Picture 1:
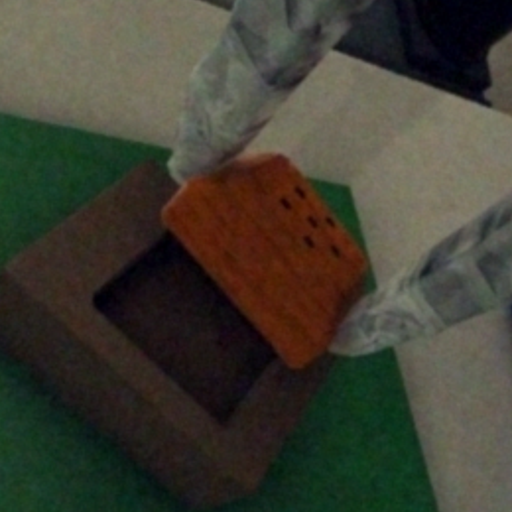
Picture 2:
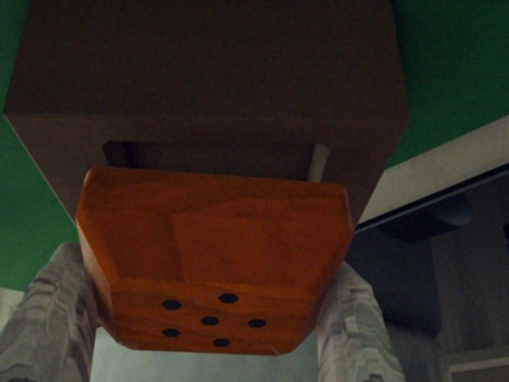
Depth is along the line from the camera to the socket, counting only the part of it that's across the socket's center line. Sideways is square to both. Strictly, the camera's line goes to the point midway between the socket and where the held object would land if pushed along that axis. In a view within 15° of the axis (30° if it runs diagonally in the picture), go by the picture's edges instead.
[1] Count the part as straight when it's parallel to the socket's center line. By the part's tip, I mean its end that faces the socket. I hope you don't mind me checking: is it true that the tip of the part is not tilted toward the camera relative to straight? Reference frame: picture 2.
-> Yes

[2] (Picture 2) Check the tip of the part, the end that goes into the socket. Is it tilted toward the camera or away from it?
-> Away from it

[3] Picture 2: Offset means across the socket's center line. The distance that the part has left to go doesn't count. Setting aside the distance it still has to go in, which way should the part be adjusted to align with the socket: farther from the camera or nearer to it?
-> Farther

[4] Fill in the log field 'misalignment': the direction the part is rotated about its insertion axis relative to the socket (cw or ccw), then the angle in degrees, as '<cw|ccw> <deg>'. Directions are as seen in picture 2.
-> cw 5
